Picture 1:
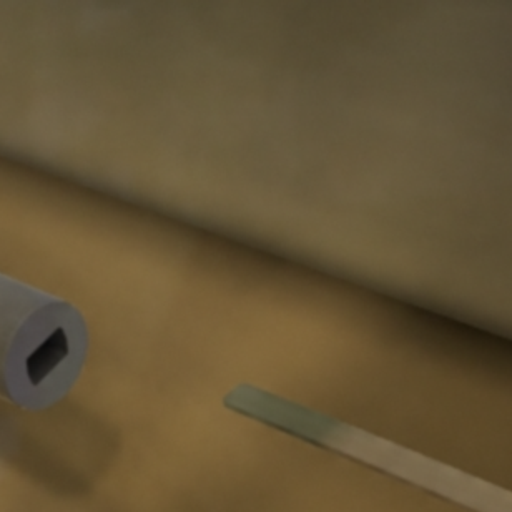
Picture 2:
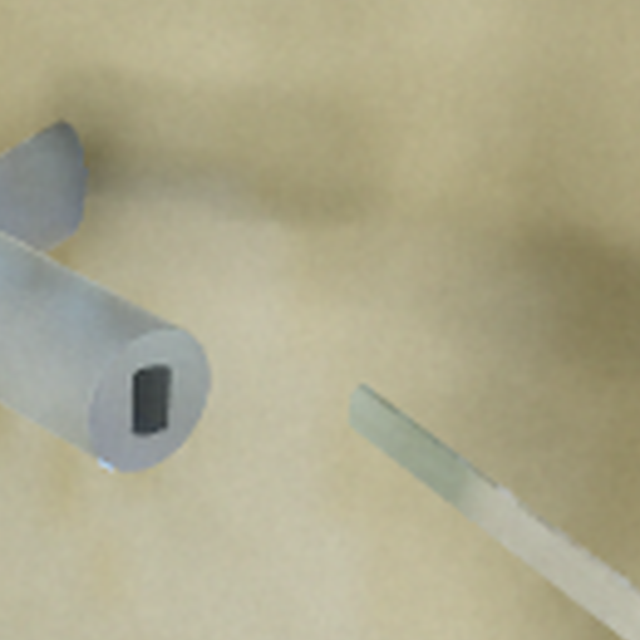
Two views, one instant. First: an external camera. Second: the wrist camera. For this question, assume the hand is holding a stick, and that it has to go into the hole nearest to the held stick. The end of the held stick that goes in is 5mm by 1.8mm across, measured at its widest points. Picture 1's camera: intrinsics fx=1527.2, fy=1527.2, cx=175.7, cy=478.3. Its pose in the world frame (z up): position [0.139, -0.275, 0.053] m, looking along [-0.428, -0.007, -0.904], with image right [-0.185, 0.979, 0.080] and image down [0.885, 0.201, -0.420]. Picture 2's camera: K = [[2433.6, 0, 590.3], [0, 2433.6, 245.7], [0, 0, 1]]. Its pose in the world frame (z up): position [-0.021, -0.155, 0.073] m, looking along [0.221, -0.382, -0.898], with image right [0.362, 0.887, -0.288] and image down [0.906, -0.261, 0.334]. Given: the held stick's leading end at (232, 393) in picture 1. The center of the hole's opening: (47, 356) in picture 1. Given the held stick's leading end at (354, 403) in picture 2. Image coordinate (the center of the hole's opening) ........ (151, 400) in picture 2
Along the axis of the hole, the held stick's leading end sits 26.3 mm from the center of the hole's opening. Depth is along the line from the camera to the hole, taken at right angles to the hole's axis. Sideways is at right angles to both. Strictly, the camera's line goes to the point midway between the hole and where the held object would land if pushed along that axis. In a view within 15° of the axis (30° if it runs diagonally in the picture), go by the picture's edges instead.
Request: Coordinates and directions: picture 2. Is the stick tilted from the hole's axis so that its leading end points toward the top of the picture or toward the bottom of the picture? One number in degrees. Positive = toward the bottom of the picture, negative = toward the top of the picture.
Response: -7
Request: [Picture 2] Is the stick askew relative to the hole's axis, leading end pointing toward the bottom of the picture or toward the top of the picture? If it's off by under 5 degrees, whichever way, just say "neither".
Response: up
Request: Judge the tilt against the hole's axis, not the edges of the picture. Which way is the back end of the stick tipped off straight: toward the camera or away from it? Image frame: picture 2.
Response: The back end is tipped toward the camera.
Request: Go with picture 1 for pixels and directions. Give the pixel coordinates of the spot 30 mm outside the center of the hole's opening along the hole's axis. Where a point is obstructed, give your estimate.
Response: (205, 428)
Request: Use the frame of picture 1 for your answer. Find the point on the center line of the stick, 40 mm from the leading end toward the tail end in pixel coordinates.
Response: (461, 498)
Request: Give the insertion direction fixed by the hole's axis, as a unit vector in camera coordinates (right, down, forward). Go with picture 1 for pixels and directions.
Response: [-0.74, -0.36, 0.57]
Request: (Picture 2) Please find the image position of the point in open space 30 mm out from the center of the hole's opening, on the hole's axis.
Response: (345, 510)
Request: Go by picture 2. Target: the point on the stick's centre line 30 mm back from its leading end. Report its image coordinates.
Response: (552, 552)
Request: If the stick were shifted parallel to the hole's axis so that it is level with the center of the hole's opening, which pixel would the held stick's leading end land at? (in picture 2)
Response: (183, 313)
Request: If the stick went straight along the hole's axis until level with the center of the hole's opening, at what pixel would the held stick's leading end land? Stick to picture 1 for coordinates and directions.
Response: (96, 334)
